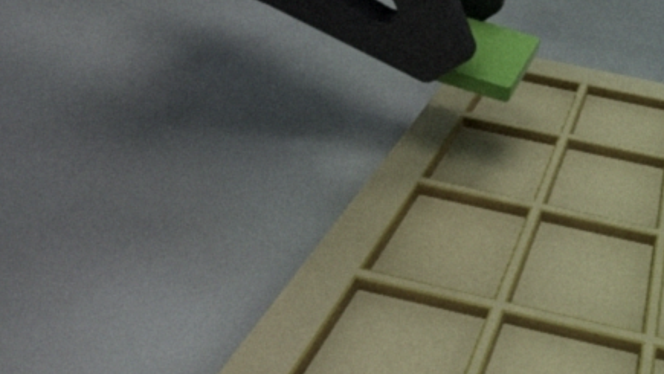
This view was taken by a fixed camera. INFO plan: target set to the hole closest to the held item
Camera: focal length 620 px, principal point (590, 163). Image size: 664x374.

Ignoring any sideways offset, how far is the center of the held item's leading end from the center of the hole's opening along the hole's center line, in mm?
23.5 mm
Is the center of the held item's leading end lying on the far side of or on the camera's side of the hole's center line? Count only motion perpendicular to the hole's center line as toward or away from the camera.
Far side
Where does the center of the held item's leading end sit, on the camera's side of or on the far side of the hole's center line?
Far side
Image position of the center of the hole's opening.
(495, 155)
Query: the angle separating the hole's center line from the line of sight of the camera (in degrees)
53°
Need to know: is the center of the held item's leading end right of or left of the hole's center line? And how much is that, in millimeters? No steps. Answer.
Left, 6.3 mm
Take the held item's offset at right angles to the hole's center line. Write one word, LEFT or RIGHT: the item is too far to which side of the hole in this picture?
LEFT
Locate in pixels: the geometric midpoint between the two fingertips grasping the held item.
(468, 42)
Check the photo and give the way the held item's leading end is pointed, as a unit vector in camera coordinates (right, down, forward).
[-0.23, 0.76, 0.60]
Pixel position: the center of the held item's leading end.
(471, 59)
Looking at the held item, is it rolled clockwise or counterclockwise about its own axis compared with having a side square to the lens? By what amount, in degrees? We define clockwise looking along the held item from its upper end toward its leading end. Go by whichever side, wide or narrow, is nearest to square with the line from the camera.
Clockwise, 16°
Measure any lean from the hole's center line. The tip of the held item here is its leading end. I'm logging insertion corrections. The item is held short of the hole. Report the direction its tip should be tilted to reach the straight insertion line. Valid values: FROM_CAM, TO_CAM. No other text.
TO_CAM
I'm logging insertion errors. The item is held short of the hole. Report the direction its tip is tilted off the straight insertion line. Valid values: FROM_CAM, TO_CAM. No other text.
FROM_CAM
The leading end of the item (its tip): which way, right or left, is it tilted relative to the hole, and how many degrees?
Left, 6°
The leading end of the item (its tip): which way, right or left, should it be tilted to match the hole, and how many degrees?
Right, 6°
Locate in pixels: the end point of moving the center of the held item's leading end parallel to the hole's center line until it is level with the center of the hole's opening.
(469, 144)
